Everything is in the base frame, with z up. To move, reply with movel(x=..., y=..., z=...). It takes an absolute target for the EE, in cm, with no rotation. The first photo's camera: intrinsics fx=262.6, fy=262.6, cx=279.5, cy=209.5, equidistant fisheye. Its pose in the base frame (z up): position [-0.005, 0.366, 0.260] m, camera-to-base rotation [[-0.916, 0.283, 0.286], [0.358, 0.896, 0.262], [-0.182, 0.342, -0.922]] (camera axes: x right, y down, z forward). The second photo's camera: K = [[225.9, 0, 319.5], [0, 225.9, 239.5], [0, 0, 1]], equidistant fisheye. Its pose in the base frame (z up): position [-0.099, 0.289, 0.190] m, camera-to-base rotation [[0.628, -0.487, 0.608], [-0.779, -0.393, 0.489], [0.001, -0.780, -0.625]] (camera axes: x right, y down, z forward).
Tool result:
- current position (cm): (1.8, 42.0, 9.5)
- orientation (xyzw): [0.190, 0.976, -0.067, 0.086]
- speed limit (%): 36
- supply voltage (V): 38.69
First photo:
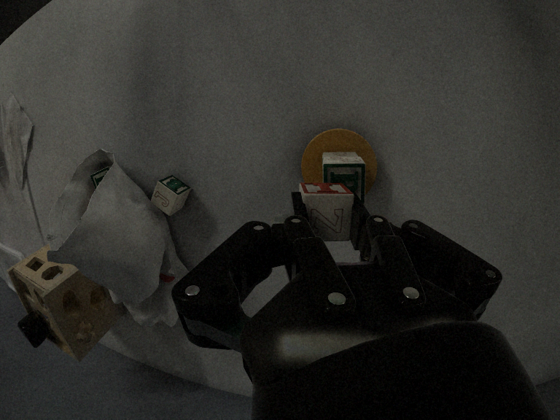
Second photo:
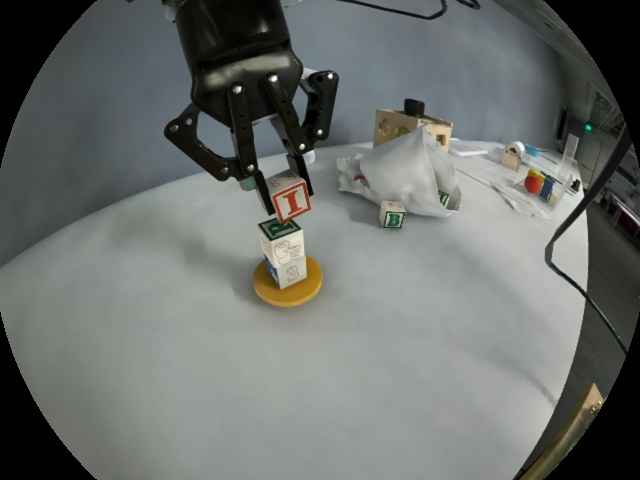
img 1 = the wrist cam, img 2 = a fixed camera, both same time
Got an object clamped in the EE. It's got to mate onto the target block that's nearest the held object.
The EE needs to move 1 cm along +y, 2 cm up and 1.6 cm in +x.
movel(x=3.4, y=43.0, z=11.5)
